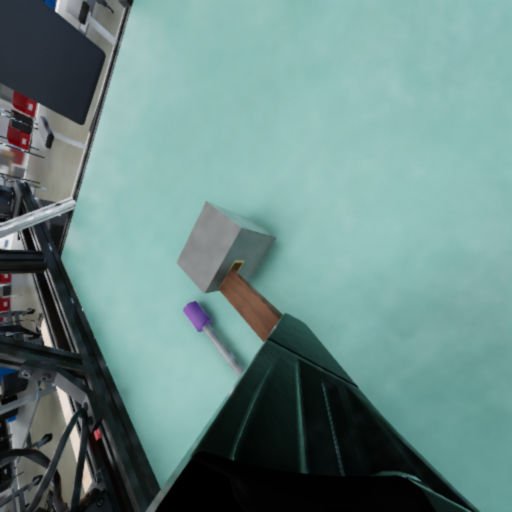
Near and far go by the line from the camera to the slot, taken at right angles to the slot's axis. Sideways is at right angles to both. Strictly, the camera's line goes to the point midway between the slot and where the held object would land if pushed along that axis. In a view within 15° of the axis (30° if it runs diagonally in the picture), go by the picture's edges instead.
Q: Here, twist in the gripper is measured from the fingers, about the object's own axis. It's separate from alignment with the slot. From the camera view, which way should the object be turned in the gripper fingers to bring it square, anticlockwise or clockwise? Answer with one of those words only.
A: anticlockwise
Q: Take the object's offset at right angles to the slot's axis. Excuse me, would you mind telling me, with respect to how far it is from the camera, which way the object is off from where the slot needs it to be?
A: Too near the camera
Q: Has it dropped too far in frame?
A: Yes
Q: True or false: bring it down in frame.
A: False
